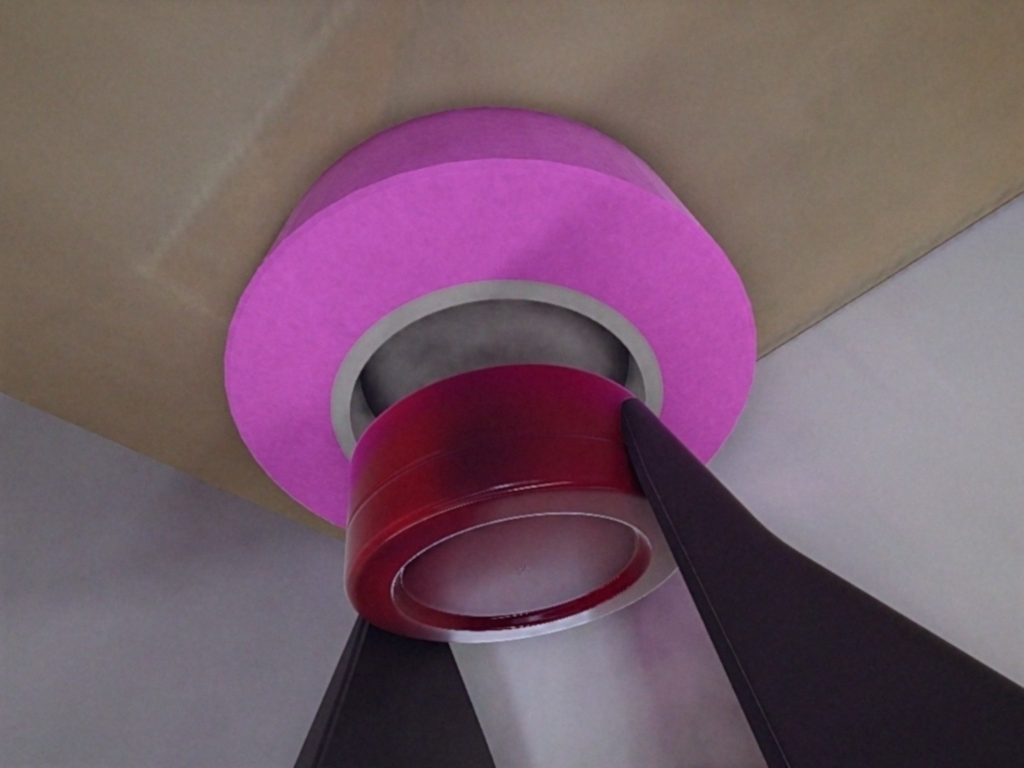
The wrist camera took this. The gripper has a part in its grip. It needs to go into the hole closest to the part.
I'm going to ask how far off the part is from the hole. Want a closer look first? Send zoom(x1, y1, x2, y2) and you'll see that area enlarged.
zoom(180, 160, 780, 760)
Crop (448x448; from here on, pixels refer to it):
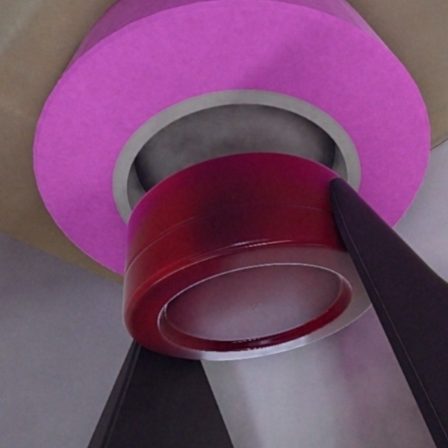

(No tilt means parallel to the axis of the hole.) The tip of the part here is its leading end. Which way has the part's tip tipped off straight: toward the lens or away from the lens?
Toward the lens, by 4.7°.

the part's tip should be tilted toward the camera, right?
no

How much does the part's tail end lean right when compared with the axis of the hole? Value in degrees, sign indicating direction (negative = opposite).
3.4

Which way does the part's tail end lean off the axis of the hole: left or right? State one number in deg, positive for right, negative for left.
3.4

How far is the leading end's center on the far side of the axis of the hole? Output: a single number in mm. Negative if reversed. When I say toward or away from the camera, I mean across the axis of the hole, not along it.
2.1
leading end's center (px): [243, 232]
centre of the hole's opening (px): [239, 197]
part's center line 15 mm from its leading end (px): [255, 304]
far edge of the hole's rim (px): [245, 261]
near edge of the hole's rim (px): [230, 103]
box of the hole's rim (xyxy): [127, 103, 347, 261]
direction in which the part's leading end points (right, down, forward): [-0.15, -0.71, 0.69]
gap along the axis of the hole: 7.8 mm
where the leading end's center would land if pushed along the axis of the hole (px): [241, 204]
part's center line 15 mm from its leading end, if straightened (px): [250, 301]
